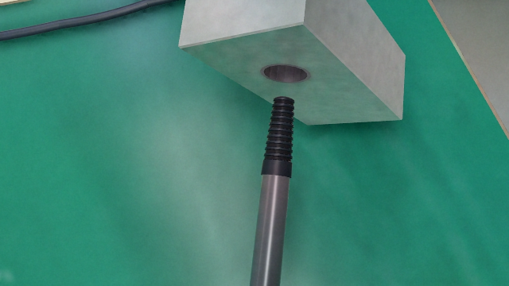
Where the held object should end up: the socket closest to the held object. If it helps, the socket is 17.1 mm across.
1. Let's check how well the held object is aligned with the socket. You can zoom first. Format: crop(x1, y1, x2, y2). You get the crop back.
crop(210, 30, 350, 170)
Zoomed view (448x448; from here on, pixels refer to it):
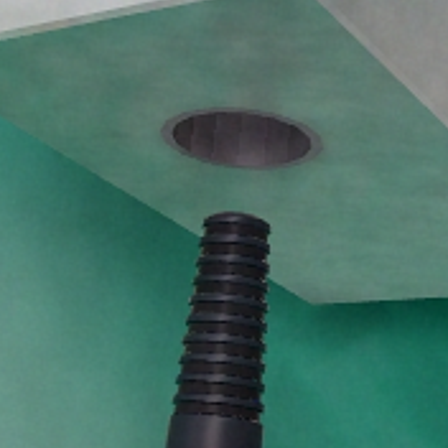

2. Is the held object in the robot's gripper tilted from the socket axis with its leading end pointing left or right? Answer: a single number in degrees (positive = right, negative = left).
0

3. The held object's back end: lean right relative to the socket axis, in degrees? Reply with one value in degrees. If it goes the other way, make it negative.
0

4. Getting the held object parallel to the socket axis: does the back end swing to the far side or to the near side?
Near side

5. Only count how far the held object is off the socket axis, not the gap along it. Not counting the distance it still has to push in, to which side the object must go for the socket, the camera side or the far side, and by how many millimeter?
To the camera side, 2 mm.

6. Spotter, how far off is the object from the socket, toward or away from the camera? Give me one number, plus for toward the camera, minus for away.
-2 mm

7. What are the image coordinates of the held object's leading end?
(237,217)

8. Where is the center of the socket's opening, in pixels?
(241,140)

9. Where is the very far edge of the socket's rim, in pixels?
(238,165)

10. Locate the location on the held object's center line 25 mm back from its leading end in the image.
(216,418)

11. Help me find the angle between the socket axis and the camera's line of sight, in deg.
68°

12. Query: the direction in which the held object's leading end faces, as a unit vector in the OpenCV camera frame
[0.11, -0.98, 0.14]

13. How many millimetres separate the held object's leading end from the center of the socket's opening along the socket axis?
9 mm

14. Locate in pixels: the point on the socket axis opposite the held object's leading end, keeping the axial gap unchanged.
(233,211)

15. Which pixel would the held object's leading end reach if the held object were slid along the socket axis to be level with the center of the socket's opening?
(245,146)

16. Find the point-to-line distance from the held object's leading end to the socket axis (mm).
2 mm
